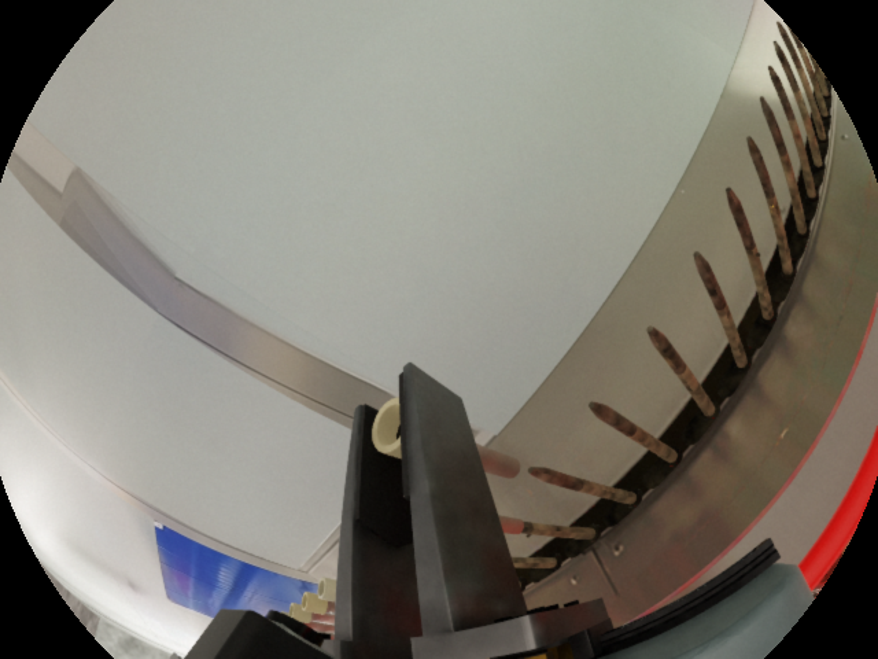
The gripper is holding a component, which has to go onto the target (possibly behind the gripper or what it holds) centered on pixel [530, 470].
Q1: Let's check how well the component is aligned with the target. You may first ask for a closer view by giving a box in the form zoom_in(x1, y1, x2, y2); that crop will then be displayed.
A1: zoom_in(430, 400, 570, 540)
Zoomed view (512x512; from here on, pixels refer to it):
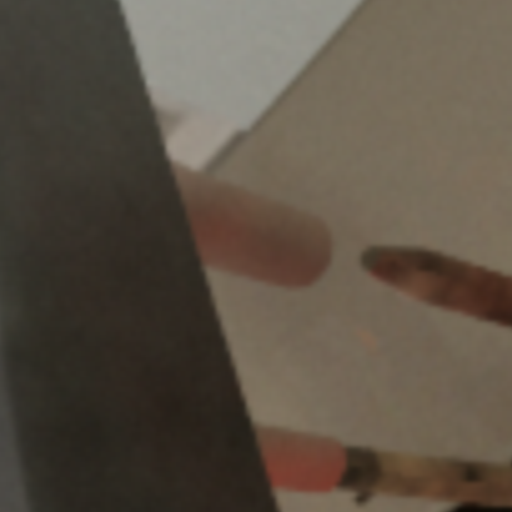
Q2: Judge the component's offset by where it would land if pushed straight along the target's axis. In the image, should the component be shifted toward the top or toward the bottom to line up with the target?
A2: Toward the top
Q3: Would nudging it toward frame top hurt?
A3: No
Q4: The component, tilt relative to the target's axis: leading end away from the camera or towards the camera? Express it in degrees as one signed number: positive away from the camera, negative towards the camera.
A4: 15
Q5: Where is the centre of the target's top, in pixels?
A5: (369, 258)
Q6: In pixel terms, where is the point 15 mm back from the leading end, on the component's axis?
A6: (245, 233)
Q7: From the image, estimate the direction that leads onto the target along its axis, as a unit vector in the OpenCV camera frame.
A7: [0.81, 0.47, 0.36]
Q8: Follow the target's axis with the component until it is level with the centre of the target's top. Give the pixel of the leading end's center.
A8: (362, 270)
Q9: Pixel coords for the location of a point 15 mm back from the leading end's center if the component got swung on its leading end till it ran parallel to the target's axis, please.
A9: (226, 226)
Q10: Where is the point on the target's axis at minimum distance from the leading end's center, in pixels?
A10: (305, 237)
